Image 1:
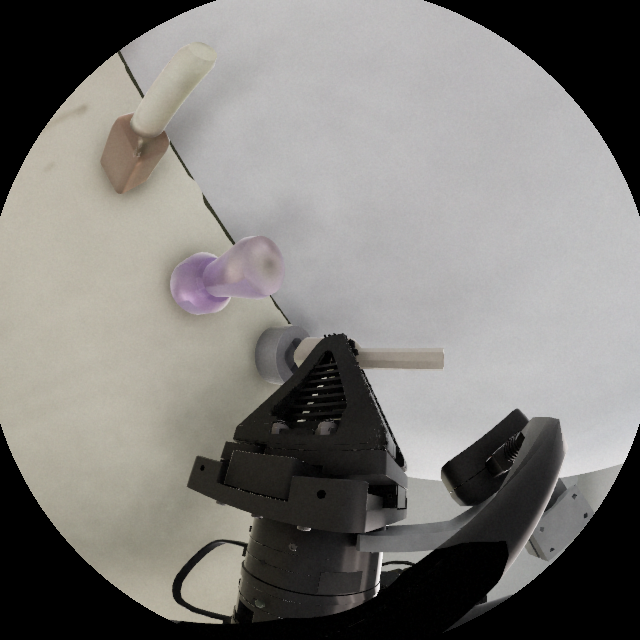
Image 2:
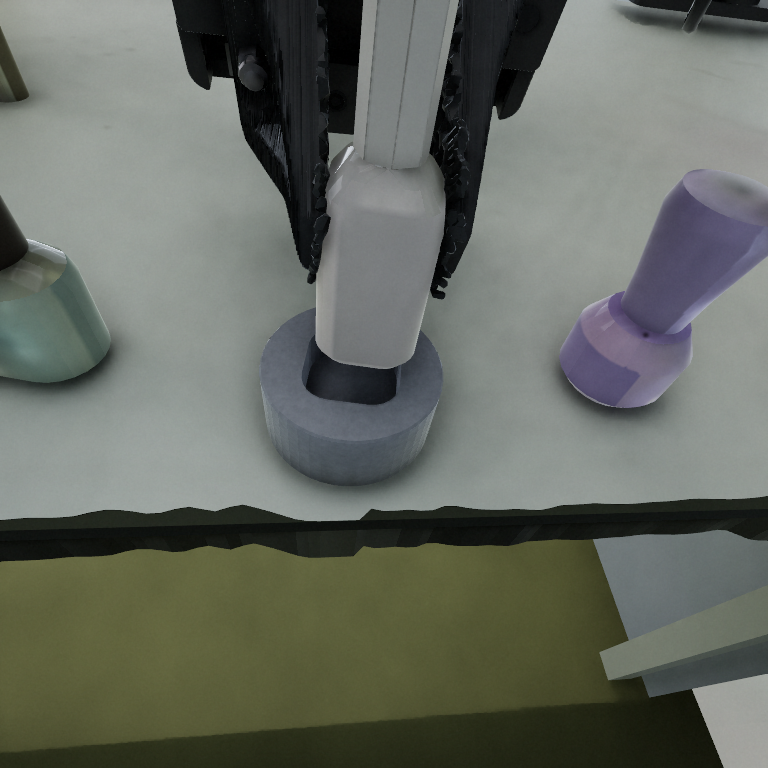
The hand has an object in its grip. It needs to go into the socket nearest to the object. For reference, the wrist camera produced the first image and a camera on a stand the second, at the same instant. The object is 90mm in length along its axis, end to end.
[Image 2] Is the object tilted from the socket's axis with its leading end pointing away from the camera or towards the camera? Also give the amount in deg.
0 deg
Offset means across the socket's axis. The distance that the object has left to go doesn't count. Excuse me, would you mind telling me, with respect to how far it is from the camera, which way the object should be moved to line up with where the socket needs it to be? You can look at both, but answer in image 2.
Nearer the camera
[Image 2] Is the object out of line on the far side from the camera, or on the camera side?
On the far side from the camera, 2 mm.
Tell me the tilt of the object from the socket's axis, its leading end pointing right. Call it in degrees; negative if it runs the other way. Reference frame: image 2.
-1
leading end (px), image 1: (303, 356)
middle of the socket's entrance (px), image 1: (296, 356)
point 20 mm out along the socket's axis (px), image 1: (320, 357)
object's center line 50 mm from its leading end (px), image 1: (373, 358)
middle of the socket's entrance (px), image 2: (353, 363)
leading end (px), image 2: (366, 336)
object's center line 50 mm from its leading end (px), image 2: (397, 98)
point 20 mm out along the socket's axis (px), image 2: (358, 300)
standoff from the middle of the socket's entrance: 8 mm
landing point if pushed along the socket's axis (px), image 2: (363, 360)
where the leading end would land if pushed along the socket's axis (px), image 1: (294, 355)
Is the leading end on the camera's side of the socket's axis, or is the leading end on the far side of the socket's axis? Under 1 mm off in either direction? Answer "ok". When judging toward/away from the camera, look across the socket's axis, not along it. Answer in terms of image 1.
camera's side
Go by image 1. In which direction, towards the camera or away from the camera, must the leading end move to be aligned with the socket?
away
